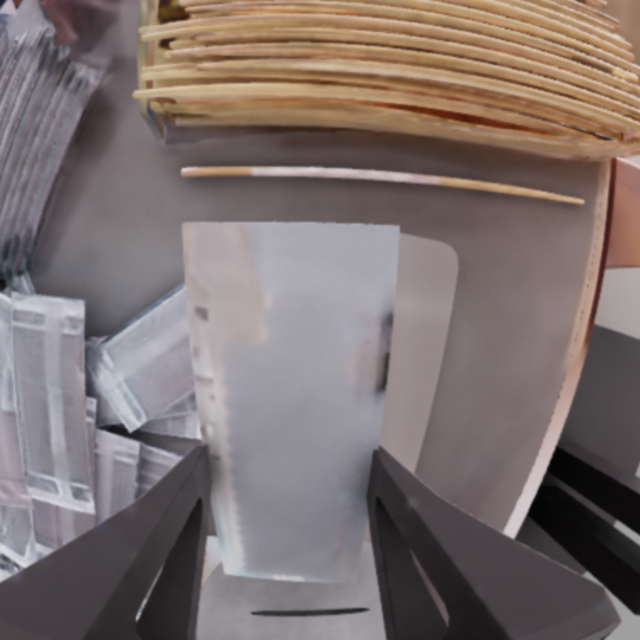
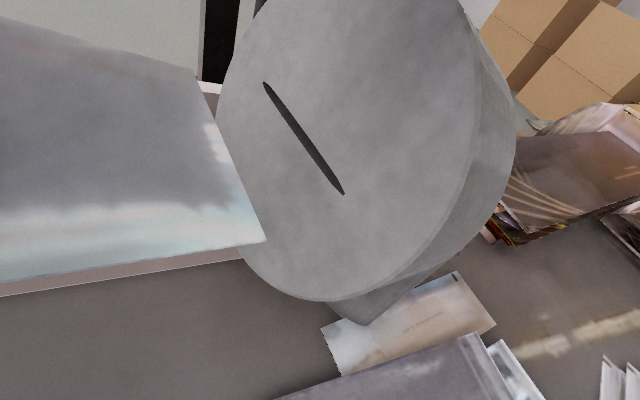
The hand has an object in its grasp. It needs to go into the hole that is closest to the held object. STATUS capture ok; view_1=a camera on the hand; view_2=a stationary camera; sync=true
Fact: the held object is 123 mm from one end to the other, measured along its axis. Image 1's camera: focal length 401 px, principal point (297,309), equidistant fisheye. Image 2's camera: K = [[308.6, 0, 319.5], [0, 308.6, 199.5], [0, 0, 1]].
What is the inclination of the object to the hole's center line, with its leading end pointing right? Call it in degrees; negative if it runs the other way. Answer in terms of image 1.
1
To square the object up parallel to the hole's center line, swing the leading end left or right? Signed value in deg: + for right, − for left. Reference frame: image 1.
-1
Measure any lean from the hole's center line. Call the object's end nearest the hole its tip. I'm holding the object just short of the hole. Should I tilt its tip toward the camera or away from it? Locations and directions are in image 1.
Away from the camera.
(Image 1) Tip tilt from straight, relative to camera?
4° toward the camera.
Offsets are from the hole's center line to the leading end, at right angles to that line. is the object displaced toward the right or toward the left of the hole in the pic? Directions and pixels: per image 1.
toward the left
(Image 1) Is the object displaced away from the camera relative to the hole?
Yes
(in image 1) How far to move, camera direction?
1.8 mm toward the camera.
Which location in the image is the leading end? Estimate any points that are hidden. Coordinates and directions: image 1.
(289,580)
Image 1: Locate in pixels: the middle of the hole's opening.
(310,613)
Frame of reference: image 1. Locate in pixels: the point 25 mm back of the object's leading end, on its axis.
(289,539)
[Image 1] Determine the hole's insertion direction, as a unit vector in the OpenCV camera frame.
[-0.01, 0.93, 0.37]
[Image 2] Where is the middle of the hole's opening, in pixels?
(298,131)
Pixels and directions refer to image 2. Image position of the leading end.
(223,143)
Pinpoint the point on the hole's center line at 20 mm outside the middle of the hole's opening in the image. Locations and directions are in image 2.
(238,115)
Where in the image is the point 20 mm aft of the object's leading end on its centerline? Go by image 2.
(113,131)
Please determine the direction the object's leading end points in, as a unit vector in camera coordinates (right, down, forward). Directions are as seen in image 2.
[0.69, -0.03, 0.72]
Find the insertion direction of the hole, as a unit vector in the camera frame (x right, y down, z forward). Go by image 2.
[0.65, 0.02, 0.76]
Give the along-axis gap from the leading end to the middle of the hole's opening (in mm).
26.1
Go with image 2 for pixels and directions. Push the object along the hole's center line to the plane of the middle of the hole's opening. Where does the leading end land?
(308,158)
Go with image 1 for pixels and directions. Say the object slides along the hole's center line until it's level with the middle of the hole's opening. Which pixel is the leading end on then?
(289,608)
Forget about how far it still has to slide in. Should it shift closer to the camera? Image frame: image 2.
No
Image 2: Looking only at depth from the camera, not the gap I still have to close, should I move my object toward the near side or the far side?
Toward the far side.
